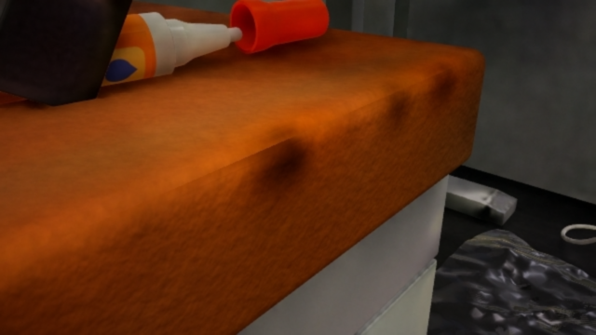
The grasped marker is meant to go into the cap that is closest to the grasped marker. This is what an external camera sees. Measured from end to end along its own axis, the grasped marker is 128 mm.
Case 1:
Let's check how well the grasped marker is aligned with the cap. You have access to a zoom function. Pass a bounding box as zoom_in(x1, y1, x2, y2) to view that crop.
zoom_in(150, 0, 300, 150)
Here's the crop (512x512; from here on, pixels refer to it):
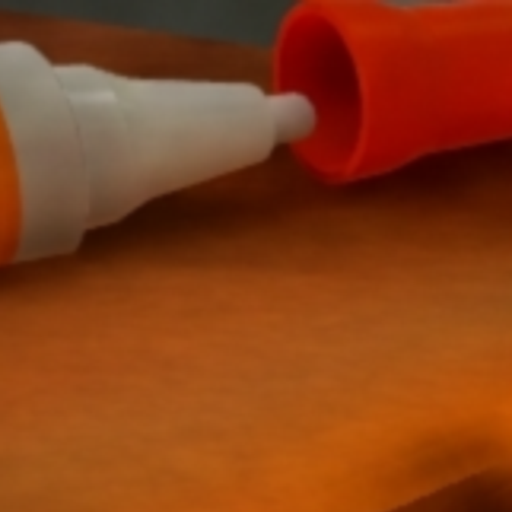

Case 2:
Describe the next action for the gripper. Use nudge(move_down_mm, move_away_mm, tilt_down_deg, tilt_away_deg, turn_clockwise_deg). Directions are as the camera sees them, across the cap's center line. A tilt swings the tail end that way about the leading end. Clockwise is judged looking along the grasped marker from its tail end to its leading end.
nudge(-1.5, -0.4, 0, 1, 0)

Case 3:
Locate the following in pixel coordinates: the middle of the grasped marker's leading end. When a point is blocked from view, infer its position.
(309, 115)

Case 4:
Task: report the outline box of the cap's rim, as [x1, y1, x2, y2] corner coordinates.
[278, 13, 361, 172]

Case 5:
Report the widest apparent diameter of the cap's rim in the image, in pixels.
160 px

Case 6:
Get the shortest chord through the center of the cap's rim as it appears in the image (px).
80 px

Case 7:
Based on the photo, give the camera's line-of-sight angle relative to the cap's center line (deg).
58.7°

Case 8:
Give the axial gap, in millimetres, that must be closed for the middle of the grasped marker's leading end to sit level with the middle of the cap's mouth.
1.1 mm

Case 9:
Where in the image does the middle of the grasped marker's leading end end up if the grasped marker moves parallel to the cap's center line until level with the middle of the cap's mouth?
(319, 113)

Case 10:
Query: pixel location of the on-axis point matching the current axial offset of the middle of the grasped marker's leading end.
(308, 96)
